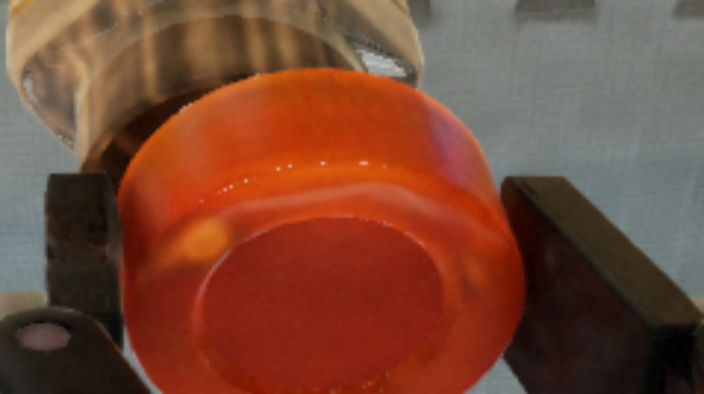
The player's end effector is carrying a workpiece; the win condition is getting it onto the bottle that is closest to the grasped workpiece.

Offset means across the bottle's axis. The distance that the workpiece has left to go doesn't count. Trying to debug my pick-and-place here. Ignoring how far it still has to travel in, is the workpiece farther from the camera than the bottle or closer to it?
Farther
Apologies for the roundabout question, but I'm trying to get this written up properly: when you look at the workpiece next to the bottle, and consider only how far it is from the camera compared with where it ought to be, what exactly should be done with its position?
Move it closer to the camera
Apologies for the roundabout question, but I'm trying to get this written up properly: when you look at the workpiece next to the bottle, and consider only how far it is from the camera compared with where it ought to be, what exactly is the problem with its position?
It's too far from the camera
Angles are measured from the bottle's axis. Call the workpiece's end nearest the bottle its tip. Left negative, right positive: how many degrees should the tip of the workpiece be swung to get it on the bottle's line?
2°
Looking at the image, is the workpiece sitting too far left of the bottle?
No
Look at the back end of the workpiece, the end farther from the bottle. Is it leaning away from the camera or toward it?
Toward it
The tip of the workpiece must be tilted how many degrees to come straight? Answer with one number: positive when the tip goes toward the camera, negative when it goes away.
+2°
